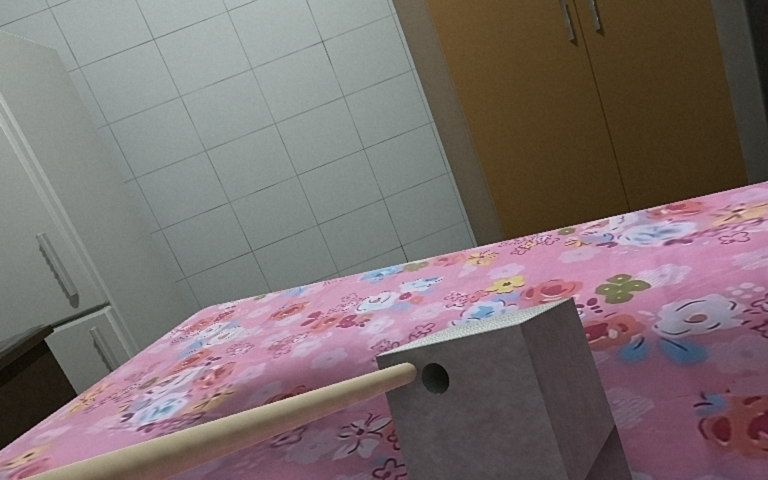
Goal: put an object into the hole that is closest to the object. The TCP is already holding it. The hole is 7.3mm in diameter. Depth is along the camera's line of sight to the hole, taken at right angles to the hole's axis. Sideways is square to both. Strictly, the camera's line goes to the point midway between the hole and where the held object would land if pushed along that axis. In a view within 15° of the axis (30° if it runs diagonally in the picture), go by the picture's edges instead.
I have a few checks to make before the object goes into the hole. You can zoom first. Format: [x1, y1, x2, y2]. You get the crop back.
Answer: [330, 300, 470, 440]
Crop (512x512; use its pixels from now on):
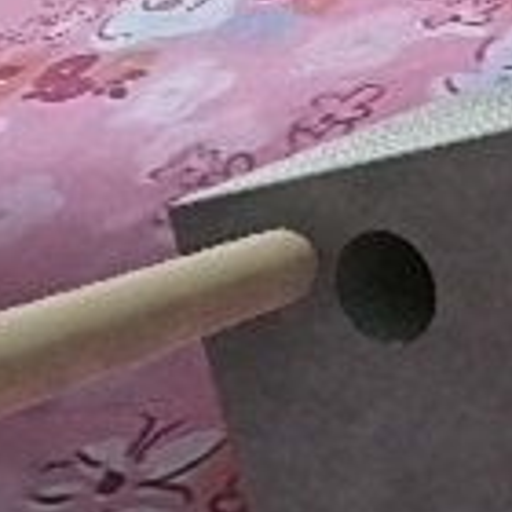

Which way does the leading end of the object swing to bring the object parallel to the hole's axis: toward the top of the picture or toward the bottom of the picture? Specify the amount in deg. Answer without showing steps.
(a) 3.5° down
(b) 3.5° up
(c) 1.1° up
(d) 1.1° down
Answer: b

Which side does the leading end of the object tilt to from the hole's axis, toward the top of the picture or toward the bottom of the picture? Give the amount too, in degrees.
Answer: down, 3.5°

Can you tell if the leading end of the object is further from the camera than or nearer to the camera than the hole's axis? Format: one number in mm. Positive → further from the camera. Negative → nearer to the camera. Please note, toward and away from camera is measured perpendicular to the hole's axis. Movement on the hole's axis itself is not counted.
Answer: 4

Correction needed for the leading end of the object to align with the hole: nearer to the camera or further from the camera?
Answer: nearer
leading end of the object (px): (294, 261)
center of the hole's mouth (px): (384, 287)
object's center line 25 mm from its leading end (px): (40, 349)
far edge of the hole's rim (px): (342, 309)
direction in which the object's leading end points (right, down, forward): [0.59, 0.03, 0.81]
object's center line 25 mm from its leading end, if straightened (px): (47, 379)
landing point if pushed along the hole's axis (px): (307, 255)
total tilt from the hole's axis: 3.6°
